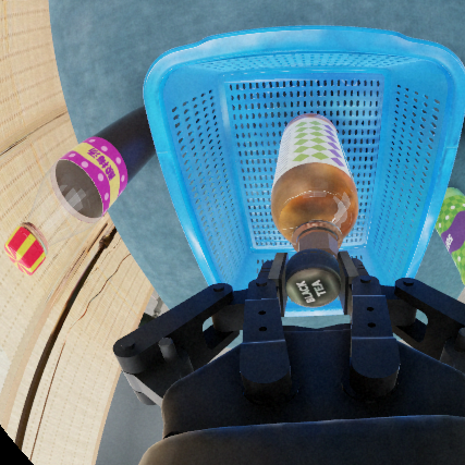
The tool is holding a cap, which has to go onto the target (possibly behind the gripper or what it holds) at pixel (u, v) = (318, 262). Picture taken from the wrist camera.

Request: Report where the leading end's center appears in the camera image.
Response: [312, 270]
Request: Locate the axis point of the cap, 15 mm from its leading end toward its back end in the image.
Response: [313, 288]
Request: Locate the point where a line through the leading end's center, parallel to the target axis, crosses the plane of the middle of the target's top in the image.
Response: [312, 262]
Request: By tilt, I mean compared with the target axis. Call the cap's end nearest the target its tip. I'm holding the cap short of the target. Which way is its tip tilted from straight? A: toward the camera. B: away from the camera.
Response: B
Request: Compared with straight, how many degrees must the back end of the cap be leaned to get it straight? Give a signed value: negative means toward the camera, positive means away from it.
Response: +12°
